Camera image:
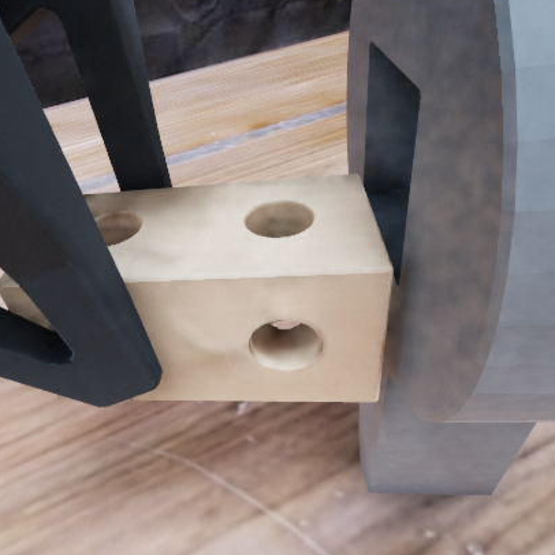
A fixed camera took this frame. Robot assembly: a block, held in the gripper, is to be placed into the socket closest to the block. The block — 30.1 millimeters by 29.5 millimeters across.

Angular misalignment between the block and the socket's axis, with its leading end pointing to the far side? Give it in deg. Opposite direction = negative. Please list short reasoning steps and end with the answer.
Leading end at [368, 282]
30 mm back along its center line: [206, 288]
If it were straight, that would be at [206, 291]
The difference has a component of 0.3 px to the far side
At about 1.18 px/mm, that's 0.3 / 1.18 = 0.3 mm
Its back end leans asin(0.3 / 30) = 1° that way, so its leading end points to the near side
Final answer: -1
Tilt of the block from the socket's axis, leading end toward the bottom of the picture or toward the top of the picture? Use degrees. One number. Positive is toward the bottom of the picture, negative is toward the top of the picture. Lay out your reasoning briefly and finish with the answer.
Leading end at [368, 282]
30 mm back along its center line: [206, 288]
If it were straight, that would be at [206, 291]
The difference has a component of 3.1 px toward the top of the picture
At about 5.17 px/mm, that's 3.1 / 5.17 = 0.6 mm
Its back end leans asin(0.6 / 30) = 1° that way, so its leading end points toward the bottom of the picture
Final answer: 1
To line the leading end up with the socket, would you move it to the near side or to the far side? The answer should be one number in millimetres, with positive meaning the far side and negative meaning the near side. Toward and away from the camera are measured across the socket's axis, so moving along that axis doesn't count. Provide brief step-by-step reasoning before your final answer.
Leading end at [368, 282], socket at [383, 157]
Gap along the axis ≈ 3.0 mm
Pushed straight in, it lands at [386, 281]
Its miss has a component of 5.9 px to the far side
Scale that way ≈ 1.3 px/mm
Offset = 5.9 / 1.3 = 4.5 mm
Final answer: -4.5
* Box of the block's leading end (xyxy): [353, 171, 394, 404]
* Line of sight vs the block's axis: 81 degrees
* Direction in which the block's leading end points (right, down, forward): [0.98, -0.05, -0.17]
